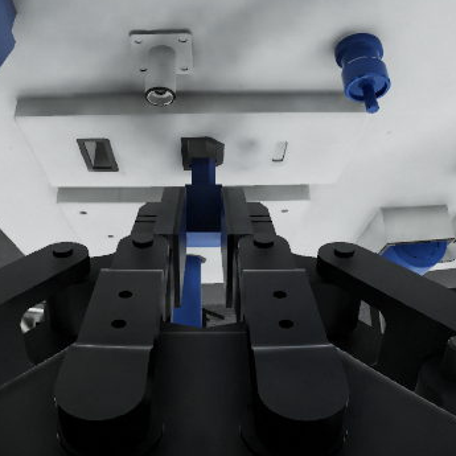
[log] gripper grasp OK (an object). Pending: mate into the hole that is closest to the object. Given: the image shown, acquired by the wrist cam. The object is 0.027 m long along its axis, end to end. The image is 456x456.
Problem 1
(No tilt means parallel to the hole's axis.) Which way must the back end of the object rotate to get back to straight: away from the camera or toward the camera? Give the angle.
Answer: Toward the camera, 7°
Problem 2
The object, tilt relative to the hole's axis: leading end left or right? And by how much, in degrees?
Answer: 1° right
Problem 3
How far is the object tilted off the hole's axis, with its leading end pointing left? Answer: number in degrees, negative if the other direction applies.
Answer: -1
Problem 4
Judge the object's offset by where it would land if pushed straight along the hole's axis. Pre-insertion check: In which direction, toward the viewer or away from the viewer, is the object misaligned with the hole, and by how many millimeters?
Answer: Away from the viewer, 1.6 mm
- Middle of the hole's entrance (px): (202, 154)
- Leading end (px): (203, 166)
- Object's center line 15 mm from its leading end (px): (203, 207)
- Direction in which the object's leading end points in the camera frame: [0.00, -0.90, 0.43]
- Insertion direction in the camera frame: [-0.02, -0.85, 0.53]
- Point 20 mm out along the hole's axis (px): (203, 206)
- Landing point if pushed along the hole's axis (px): (203, 156)
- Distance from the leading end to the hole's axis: 1.7 mm
